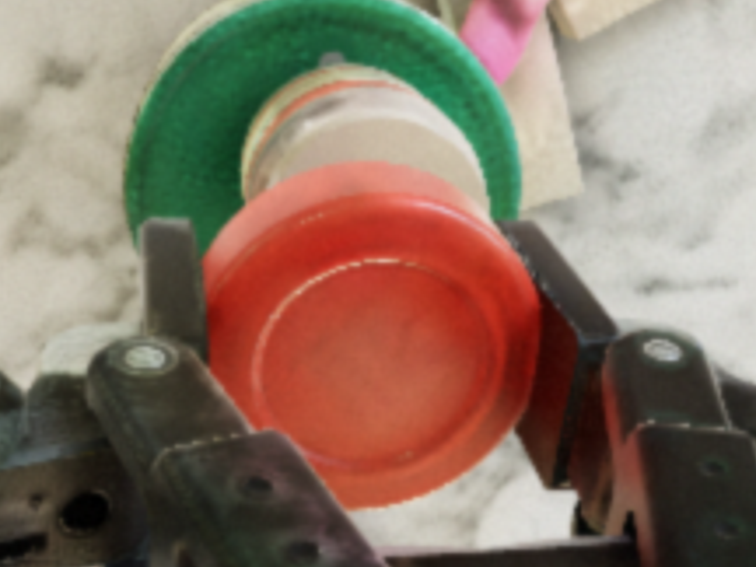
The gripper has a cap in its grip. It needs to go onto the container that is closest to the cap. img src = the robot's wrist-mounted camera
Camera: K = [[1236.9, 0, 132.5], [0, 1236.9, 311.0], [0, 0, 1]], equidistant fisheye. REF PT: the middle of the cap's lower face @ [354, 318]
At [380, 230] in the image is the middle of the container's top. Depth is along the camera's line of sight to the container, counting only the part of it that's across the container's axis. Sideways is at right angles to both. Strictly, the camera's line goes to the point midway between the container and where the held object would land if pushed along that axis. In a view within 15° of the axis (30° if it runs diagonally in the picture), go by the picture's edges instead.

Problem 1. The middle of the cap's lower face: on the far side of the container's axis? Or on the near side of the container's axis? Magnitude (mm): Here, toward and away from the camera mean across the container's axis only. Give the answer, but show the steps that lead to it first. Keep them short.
Leading end at [354, 318], container at [380, 230]
Gap along the axis ≈ 53.9 mm
Pushed straight on, it lands at [313, 219]
Its miss has a component of 40.6 px to the near side
Scale that way ≈ 5.58 px/mm
Offset = 40.6 / 5.58 = 7.3 mm
=> Near side, 7.3 mm

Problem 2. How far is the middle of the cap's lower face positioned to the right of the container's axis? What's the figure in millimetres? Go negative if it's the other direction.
-9.4

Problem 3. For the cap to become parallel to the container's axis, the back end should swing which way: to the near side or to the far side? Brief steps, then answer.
If it were straight, the cap would be seen about 20° from end-on
It's seen about 29° from end-on
Its back end leans 29 - 20 = 9° to the far side, so its leading end points to the near side
=> Near side

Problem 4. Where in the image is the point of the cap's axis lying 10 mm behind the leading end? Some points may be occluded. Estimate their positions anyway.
[368, 355]

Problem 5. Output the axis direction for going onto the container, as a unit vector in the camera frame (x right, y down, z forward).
[0.04, -0.31, 0.95]

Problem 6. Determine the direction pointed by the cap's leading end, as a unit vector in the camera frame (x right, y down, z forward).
[-0.01, -0.45, 0.89]
